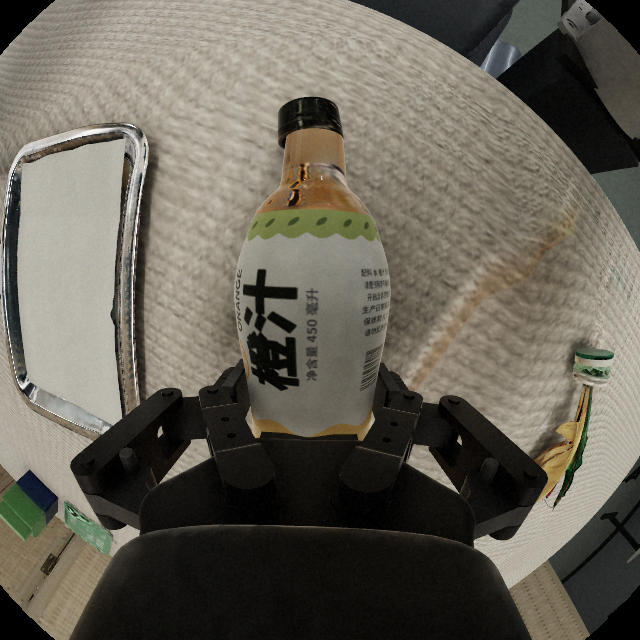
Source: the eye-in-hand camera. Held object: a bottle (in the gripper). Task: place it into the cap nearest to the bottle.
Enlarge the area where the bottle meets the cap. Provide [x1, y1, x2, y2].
[160, 80, 490, 410]
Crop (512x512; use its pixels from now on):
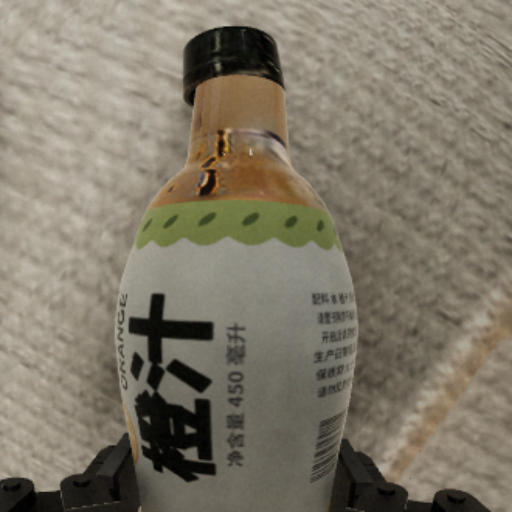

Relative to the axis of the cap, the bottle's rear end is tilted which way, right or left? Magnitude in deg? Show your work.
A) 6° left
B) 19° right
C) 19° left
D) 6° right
Leading end at (239,92)
50 mm back along its center line: (237,255)
If it were straight, that would be at (254,255)
The difference has a component of 16.8 px left
At about 3.5 px/mm, that's 16.8 / 3.5 = 4.8 mm
Its rear end leans asin(4.8 / 50) = 6° that way, so its leading end points right
Final answer: A

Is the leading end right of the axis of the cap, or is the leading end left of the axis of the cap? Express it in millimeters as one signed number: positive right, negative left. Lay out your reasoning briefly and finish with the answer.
Leading end at (239,92), cap at (234,95)
Gap along the axis ≈ 2.0 mm
Pushed straight in, it lands at (239,86)
Its miss has a component of 6.0 px right
Scale that way ≈ 3.32 px/mm
Offset = 6.0 / 3.32 = 1.8 mm
Final answer: +1.8

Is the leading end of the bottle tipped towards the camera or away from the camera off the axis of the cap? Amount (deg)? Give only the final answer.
1° away

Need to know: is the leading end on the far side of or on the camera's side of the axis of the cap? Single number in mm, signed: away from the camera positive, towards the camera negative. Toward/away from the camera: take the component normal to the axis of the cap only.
-7.0

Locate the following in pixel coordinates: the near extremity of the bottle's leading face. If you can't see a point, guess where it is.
(238,74)

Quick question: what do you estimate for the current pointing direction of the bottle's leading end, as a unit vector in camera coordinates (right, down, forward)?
[0.01, -0.97, -0.23]

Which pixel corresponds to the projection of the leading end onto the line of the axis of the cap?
(234,101)
